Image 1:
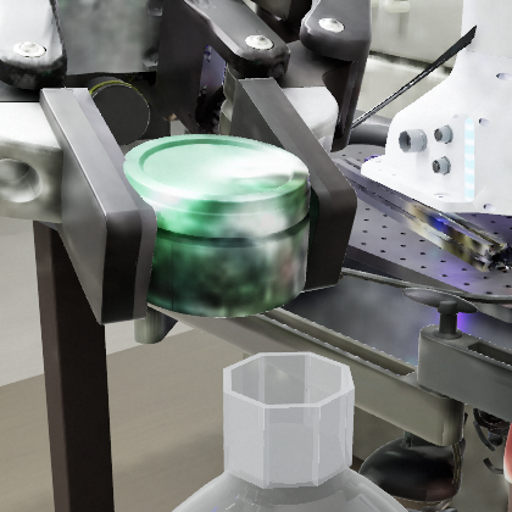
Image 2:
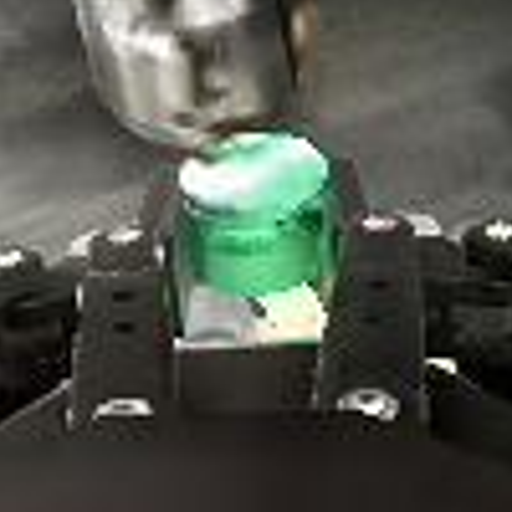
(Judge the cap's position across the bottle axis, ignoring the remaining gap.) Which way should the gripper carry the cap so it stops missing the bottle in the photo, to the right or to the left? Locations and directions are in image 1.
It should carry it to the right.
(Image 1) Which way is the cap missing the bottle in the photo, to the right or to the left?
It's missing it to the left.
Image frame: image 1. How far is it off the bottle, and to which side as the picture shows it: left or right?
12.7 mm to the left
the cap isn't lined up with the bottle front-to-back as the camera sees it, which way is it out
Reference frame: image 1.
forward, toward the camera
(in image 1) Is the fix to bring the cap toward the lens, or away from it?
Away from the lens, 6.2 mm.
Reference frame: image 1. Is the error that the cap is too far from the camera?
No
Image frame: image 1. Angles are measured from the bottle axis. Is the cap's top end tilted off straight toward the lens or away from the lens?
Toward the lens, 7 degrees.
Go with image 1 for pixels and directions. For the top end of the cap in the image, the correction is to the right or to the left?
left
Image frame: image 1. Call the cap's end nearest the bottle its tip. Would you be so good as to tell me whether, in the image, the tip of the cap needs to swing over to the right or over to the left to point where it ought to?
It needs to swing 3° over to the right.
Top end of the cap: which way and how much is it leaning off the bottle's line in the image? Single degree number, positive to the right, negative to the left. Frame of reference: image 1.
3°
